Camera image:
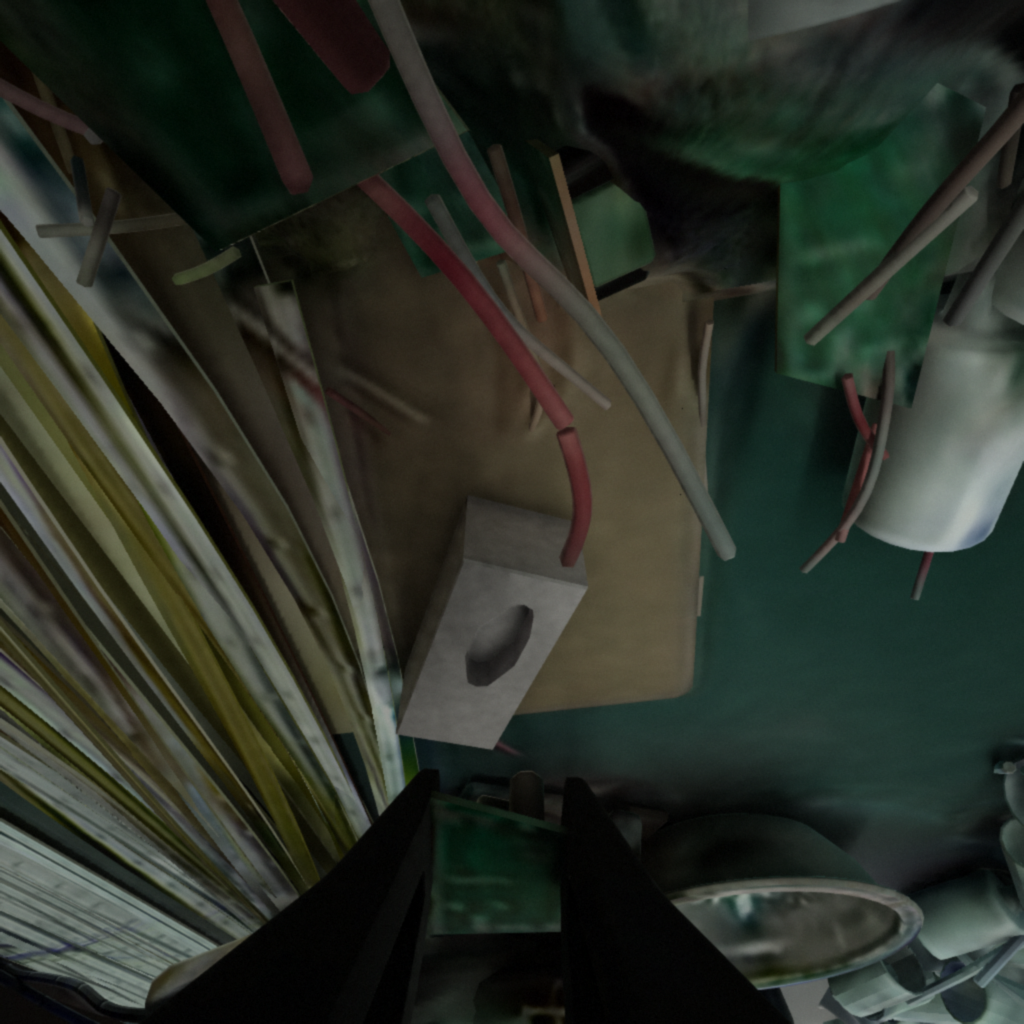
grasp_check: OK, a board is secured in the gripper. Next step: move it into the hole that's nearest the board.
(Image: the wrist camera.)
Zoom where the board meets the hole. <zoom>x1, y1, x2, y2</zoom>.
<zoom>280, 500, 730, 950</zoom>
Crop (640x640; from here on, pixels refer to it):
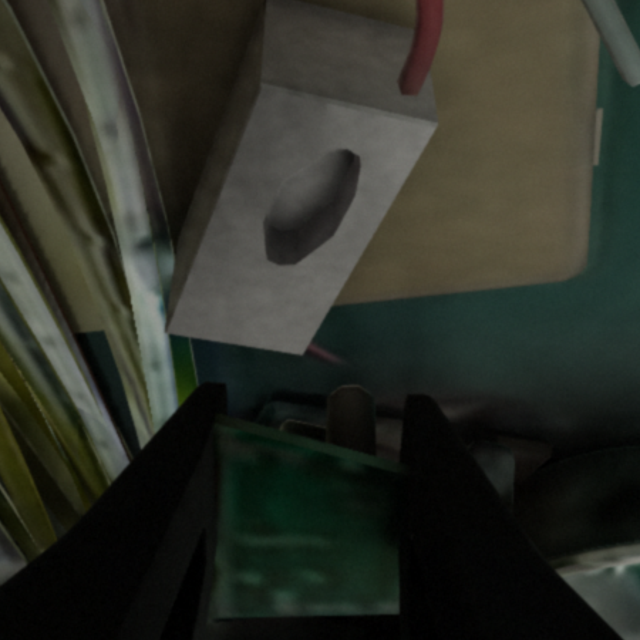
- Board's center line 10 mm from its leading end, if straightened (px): (311, 537)
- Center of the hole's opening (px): (307, 210)
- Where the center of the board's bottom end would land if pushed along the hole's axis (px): (311, 209)
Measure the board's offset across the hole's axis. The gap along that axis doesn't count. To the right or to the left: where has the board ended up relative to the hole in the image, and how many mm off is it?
To the right, 0.6 mm
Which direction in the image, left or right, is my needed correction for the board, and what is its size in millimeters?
Left, 0.6 mm
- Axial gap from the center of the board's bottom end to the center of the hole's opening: 37.7 mm
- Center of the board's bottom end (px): (311, 450)
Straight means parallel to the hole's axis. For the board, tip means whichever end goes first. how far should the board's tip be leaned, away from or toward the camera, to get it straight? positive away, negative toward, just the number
-8°
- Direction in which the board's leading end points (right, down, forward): [-0.03, -0.51, 0.86]
